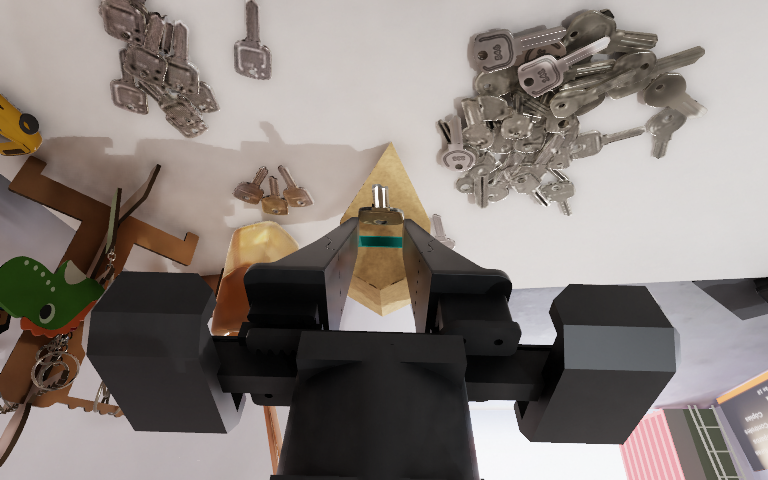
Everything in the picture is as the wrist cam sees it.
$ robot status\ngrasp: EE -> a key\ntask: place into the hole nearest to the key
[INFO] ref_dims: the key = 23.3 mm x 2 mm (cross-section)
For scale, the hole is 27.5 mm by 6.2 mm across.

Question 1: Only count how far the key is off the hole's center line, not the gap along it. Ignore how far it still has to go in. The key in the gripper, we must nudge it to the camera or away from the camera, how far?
Away from the camera, 2.1 mm.

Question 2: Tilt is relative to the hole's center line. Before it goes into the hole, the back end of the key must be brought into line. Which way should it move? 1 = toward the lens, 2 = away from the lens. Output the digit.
2

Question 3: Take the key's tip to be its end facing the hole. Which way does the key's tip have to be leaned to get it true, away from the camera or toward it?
Toward

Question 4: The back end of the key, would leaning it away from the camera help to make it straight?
Yes
